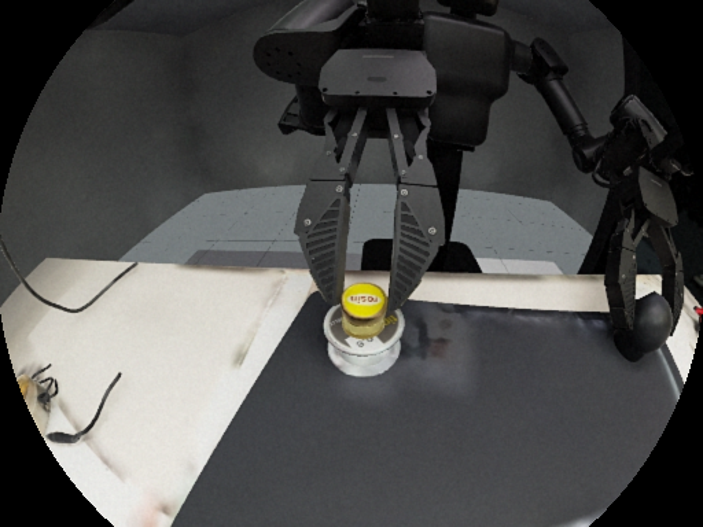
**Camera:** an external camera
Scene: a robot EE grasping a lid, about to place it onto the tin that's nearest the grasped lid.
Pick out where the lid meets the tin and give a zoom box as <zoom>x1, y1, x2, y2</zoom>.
<zoom>260, 230, 400, 370</zoom>
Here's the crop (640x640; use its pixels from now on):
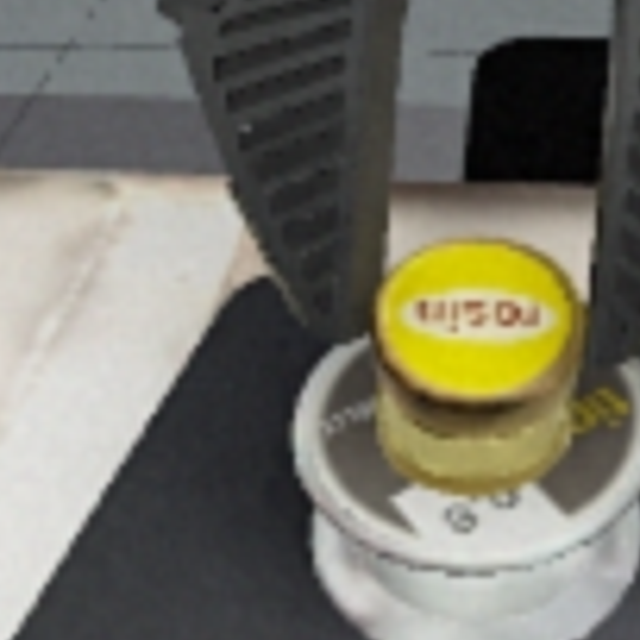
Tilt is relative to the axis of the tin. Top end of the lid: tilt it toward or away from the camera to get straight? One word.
away
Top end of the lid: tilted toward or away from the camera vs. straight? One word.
toward
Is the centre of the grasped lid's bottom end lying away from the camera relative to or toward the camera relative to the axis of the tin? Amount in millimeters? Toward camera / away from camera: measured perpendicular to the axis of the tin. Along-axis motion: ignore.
0.4 mm toward
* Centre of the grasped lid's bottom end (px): (478, 347)
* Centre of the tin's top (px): (474, 372)
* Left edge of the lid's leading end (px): (373, 346)
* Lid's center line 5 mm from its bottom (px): (478, 327)
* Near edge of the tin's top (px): (474, 443)
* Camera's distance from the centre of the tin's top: 16.4 cm
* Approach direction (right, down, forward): [0.03, 0.82, 0.58]
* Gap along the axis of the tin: 5.7 mm
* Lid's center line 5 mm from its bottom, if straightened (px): (478, 322)
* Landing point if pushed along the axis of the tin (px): (478, 374)
